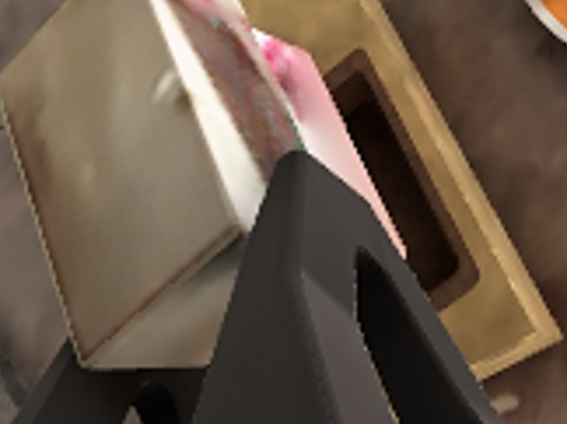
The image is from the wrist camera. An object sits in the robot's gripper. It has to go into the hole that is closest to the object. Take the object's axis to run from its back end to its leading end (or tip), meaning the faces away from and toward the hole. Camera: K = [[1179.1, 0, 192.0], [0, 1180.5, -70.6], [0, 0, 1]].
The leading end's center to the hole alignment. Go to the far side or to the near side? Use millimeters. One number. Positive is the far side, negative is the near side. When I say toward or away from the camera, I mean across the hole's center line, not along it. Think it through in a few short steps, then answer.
Leading end at [306, 190], hole at [354, 204]
Gap along the axis ≈ 18.7 mm
Pushed straight in, it lands at [352, 205]
Its miss has a component of 2.1 px to the far side
Scale that way ≈ 5.72 px/mm
Offset = 2.1 / 5.72 = 0.4 mm
Answer: -0.4
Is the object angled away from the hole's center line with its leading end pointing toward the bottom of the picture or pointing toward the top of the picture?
up
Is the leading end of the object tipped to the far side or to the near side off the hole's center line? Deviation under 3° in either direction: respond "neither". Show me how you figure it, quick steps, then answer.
If it were straight, the object would be seen about 25° from end-on
It's seen about 31° from end-on
Its back end leans 31 - 25 = 6° to the far side, so its leading end points to the near side
Answer: near side
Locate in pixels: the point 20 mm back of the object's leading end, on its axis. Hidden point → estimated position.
[232, 180]
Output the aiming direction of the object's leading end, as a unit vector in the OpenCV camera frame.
[0.59, 0.24, 0.77]
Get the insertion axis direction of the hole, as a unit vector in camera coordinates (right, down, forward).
[0.48, 0.31, 0.82]
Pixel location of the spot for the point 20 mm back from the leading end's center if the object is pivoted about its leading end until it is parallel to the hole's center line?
[248, 171]
